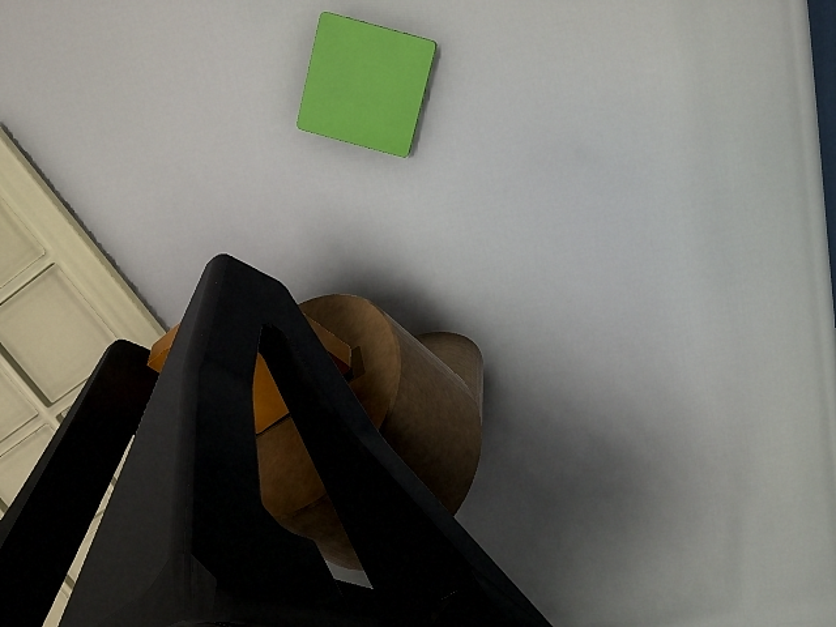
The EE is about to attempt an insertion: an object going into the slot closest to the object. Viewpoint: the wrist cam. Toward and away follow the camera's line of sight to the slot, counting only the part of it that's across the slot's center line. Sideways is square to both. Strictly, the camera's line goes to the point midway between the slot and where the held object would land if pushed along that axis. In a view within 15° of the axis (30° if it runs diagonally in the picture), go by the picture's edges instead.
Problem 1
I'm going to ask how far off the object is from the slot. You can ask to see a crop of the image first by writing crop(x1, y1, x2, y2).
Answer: crop(200, 270, 510, 580)
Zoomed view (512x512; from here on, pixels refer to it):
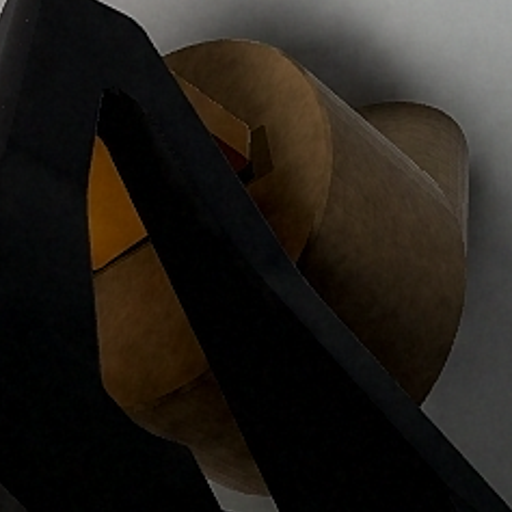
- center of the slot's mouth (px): (158, 213)
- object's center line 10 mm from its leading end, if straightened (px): (113, 162)

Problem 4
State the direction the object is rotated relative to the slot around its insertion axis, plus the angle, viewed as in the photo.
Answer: clockwise, 4°

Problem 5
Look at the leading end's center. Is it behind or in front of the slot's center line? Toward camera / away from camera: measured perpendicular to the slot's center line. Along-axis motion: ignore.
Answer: in front

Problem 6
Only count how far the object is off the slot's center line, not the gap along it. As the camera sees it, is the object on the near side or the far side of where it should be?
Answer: the near side
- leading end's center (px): (172, 203)

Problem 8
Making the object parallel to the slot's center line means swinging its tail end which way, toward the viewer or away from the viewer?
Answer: toward

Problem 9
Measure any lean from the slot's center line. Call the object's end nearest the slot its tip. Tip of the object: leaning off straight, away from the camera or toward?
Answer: Toward
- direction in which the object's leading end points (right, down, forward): [0.67, 0.53, 0.51]
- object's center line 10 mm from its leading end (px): (103, 157)
